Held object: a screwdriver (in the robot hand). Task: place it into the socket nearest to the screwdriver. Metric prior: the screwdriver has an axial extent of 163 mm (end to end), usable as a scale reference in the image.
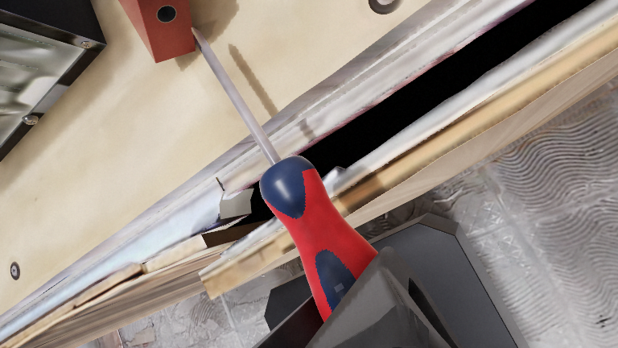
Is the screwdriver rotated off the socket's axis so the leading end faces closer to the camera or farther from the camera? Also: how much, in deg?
Closer, 0.1°
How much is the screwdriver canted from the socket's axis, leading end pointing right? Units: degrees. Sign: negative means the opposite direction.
0.9
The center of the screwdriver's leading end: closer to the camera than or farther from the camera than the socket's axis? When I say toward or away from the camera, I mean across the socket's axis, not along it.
Farther
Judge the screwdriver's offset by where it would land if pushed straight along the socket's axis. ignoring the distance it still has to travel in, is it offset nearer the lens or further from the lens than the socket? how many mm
further from the lens, 3.7 mm
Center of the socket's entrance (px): [166, 14]
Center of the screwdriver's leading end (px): [192, 27]
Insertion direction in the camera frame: [-0.54, -0.80, 0.25]
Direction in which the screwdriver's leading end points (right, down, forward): [-0.53, -0.81, 0.25]
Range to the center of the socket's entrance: 16.8 cm
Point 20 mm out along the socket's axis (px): [188, 48]
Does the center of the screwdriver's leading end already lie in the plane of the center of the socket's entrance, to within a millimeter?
No
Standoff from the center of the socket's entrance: 8.9 mm
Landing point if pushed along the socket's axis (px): [182, 13]
